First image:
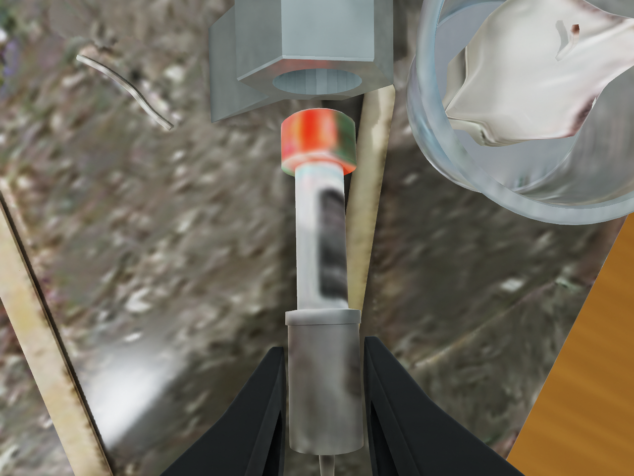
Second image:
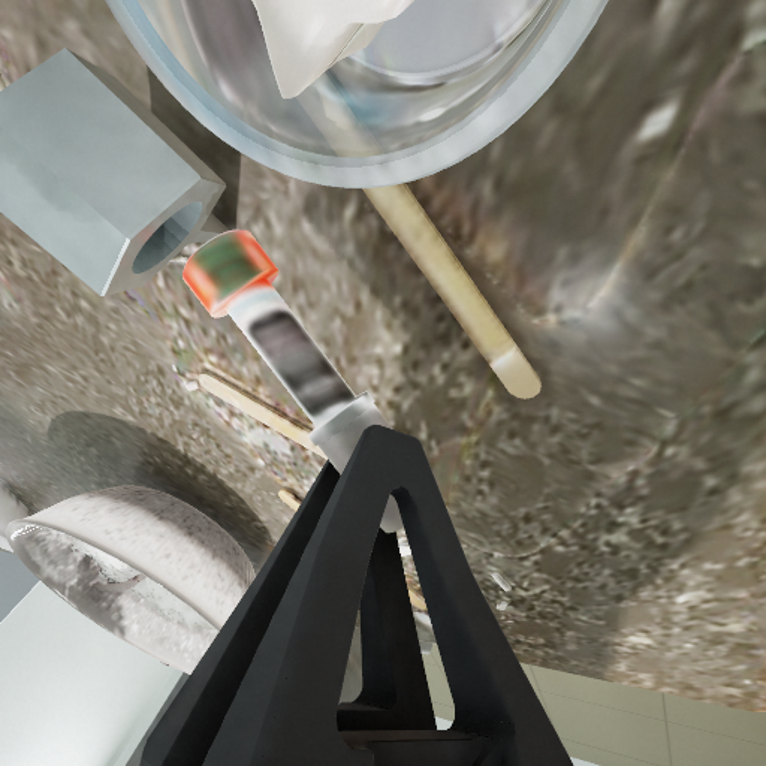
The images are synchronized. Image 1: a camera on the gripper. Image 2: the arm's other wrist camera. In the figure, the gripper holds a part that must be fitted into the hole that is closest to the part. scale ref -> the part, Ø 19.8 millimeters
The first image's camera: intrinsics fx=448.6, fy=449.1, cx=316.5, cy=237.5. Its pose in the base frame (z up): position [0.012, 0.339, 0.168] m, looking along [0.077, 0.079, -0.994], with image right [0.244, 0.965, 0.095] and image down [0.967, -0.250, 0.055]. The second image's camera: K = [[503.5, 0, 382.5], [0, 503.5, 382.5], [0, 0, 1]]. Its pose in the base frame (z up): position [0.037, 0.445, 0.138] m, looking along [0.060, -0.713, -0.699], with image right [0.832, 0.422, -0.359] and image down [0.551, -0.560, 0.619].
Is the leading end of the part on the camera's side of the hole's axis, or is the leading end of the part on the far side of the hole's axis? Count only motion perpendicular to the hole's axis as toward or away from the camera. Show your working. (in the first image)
The first image: leading end at (317, 122), hole at (317, 82)
The second image: leading end at (214, 252), hole at (168, 238)
Let g be the gap along the axis, d the offset away from the first image's camera, and s the offset to the right in the first image
s ≈ 0.0 mm
In the first image it looks 10.1 mm out along the axis: 0.96 g + 0.27 d = 10.1
In the second image it looks -5.1 mm across the axis (down is positive): -0.81 d - 0.58 s = -5.1
Solving: g = 8.8 mm, d = 6.3 mm
So: Far side

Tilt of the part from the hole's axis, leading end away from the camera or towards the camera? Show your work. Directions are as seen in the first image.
If it were straight, the part would be seen about 79° from end-on
It's seen about 65° from end-on
Its rear end leans 79 - 65 = 14° towards the camera, so its leading end points away from the camera
So: Away
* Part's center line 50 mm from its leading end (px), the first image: (323, 310)
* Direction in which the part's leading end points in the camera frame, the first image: [-0.03, -0.98, 0.18]
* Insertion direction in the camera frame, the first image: [-0.02, -1.00, -0.06]
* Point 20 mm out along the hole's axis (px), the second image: (234, 298)
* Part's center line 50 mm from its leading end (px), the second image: (337, 412)
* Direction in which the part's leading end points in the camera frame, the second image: [-0.60, -0.80, -0.06]
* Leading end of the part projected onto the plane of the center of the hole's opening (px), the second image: (185, 226)
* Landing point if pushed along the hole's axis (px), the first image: (317, 89)

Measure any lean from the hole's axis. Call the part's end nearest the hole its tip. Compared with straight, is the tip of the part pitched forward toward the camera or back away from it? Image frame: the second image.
The tip is pitched back away from the camera.

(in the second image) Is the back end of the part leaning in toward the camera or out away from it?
toward

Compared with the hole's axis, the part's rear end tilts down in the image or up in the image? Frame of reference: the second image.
Down

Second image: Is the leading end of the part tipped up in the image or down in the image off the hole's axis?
Up

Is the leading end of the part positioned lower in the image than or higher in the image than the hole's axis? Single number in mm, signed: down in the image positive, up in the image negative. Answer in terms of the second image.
-5.0

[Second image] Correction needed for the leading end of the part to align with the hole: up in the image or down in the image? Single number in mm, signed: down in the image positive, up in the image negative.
+5.0
